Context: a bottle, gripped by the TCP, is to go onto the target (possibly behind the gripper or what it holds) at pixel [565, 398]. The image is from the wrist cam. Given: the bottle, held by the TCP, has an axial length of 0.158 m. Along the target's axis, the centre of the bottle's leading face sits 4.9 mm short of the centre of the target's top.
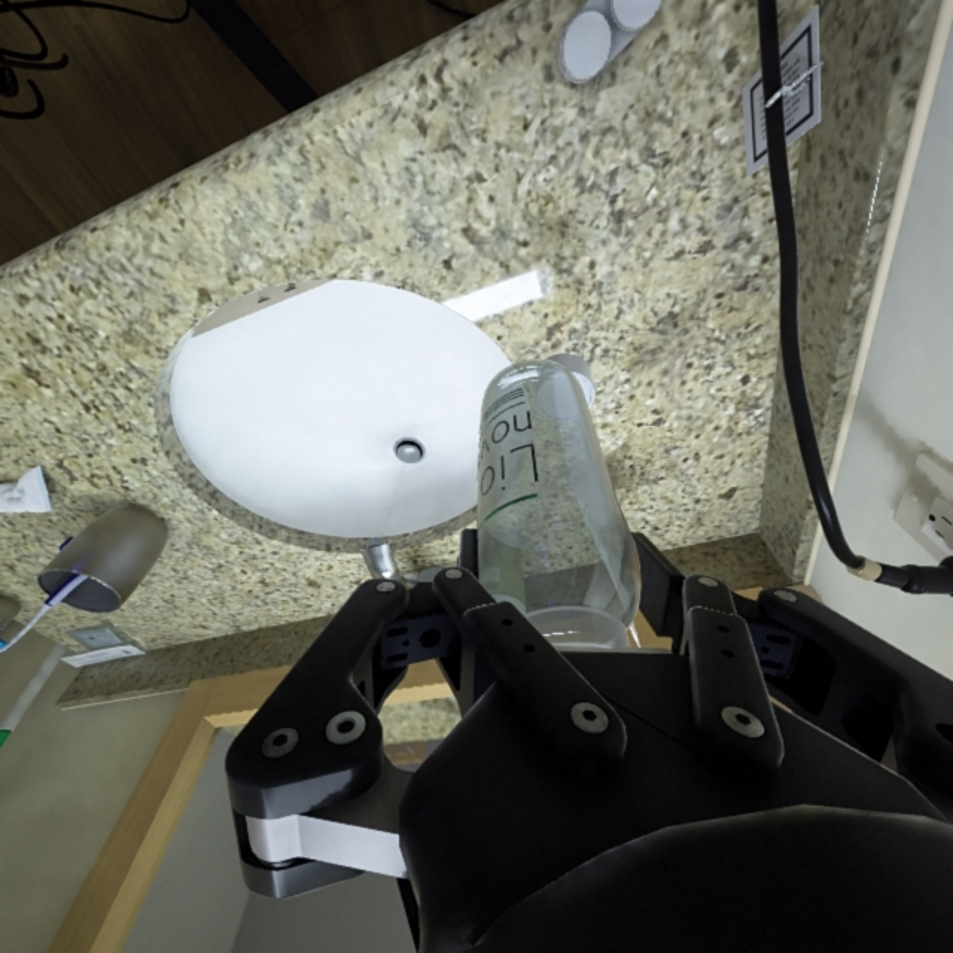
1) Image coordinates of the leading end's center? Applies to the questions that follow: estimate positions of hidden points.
[531, 402]

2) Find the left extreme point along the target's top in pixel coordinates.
[536, 405]

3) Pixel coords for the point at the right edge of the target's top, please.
[595, 390]

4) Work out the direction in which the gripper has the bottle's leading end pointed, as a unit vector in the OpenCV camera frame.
[0.02, -0.71, 0.71]

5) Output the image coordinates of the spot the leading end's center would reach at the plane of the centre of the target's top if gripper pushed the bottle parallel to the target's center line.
[531, 397]

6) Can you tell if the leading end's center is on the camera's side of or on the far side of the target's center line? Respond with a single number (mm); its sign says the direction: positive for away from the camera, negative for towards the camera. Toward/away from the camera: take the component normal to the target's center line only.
-6

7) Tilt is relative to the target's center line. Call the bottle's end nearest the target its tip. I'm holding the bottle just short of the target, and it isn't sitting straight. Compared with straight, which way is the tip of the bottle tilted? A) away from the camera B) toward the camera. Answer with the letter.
B

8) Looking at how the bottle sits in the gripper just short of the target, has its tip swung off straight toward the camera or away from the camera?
Its tip has swung 5.2° toward the camera.

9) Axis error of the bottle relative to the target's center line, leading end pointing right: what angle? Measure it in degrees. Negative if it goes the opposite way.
+1.3

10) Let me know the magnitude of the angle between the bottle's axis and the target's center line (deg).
5.4°
